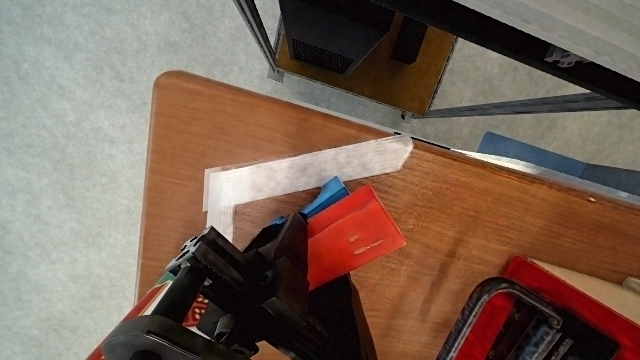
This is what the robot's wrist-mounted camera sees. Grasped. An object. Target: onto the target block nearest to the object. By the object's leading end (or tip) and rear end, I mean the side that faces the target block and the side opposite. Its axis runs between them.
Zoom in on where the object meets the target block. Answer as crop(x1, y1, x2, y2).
crop(180, 110, 430, 360)
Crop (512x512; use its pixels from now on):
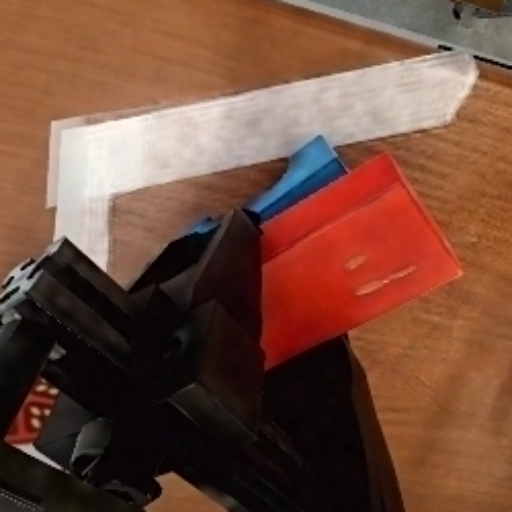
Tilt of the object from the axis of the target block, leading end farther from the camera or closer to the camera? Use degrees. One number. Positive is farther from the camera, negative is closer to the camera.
-10
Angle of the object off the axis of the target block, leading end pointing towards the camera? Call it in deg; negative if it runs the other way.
10
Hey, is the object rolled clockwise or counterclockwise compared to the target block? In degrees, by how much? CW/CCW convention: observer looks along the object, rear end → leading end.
Clockwise, 1°
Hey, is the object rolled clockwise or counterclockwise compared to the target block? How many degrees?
Clockwise, 1°
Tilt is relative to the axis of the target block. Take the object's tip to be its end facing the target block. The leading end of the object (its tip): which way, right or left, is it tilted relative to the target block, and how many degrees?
Right, 5°
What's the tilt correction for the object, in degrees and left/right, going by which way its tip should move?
5° left
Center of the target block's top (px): (279, 257)
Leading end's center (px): (264, 278)
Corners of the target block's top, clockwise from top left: (161, 282), (336, 155), (395, 234), (227, 350)
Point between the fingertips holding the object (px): (272, 277)
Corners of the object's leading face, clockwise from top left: (102, 317), (386, 148), (444, 234), (172, 375)
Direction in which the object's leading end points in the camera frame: [0.00, -0.42, 0.91]
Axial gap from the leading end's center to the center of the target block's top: 9.8 mm
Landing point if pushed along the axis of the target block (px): (263, 258)
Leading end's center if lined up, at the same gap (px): (281, 277)
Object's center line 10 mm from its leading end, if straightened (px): (265, 301)
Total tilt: 11°
